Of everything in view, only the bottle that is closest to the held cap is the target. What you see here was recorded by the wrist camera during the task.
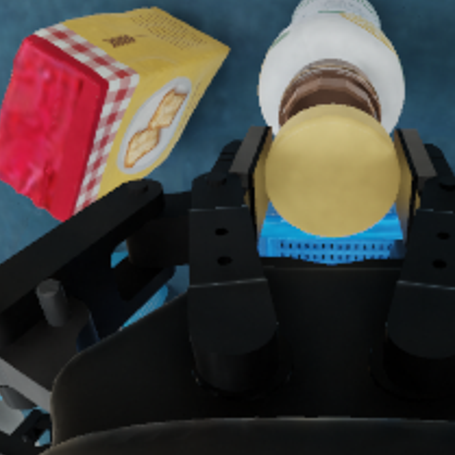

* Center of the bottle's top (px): [329, 131]
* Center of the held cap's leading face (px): [332, 162]
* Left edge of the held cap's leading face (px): [269, 159]
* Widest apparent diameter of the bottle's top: 98 px
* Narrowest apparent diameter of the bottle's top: 90 px
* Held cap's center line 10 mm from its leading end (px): [332, 177]
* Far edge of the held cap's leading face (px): [330, 216]
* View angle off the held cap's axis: 25 deg
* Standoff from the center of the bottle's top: 18.8 mm
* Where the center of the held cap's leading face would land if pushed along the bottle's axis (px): [333, 140]

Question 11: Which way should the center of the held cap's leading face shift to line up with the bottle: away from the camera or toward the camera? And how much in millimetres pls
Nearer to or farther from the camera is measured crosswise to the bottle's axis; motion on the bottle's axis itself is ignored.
3.1 mm toward

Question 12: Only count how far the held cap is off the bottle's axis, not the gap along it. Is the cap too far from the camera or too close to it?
Too far from the camera, by 3.1 mm.
